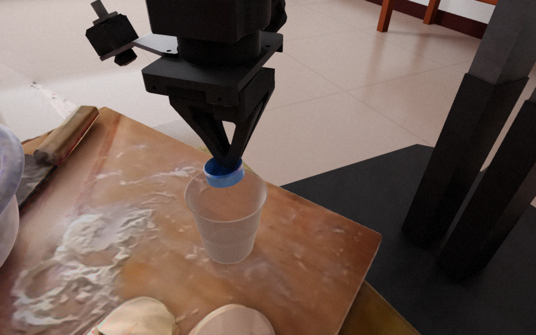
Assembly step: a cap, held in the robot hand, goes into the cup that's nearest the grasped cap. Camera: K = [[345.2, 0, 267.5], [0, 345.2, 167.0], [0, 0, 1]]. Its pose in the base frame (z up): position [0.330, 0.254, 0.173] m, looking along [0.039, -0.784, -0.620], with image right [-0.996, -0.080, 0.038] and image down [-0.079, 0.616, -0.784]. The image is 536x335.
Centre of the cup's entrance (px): [226, 191]
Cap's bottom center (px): [225, 176]
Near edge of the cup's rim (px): [228, 221]
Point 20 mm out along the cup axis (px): [225, 174]
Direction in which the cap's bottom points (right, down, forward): [0.14, 0.81, 0.58]
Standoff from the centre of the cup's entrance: 17.9 mm
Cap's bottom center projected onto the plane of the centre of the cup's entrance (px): [226, 191]
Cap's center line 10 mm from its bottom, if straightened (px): [225, 167]

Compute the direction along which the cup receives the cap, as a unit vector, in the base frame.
[0.00, 0.00, -1.00]

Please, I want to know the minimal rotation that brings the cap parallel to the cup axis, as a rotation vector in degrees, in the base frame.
[-2, -10, 0]

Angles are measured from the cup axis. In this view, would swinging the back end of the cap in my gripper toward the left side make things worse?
Yes

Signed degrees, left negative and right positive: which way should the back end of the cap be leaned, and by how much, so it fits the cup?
+10°

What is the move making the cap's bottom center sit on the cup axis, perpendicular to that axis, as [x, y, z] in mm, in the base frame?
[0.0, -0.4, 0.0]

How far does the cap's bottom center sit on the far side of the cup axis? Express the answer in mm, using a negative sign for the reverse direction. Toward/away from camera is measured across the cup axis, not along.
-0.4

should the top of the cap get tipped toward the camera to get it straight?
yes

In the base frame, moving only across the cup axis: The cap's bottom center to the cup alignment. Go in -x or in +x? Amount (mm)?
0.0 mm
